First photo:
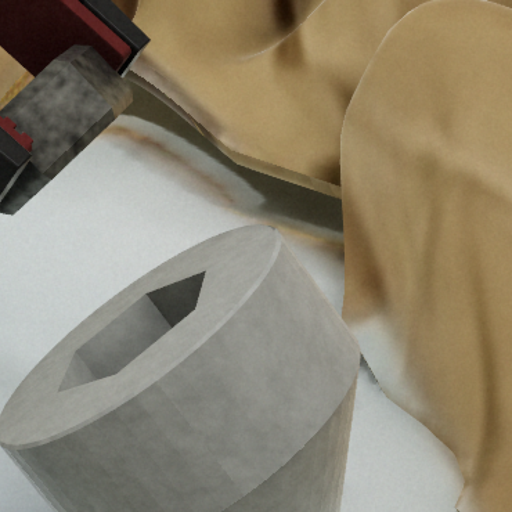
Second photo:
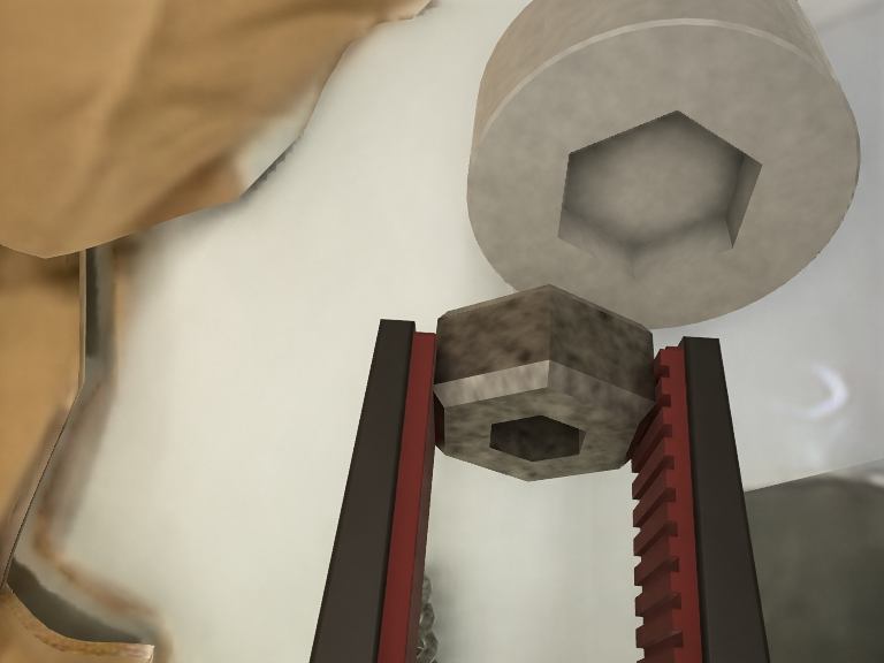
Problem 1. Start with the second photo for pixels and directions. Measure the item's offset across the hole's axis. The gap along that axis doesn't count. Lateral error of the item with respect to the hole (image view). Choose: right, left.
Left
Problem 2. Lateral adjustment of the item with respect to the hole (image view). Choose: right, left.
Right
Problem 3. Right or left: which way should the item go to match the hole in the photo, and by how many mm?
Right, 19.5 mm
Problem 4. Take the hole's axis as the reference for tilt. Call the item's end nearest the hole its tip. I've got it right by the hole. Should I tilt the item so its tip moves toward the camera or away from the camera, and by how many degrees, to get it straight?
Tip away from the camera, 9°
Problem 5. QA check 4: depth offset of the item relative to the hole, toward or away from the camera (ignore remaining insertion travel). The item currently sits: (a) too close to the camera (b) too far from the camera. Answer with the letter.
b
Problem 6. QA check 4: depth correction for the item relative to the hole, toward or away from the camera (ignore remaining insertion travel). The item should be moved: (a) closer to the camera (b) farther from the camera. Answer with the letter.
a
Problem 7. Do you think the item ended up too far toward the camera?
No
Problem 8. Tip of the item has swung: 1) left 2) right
2
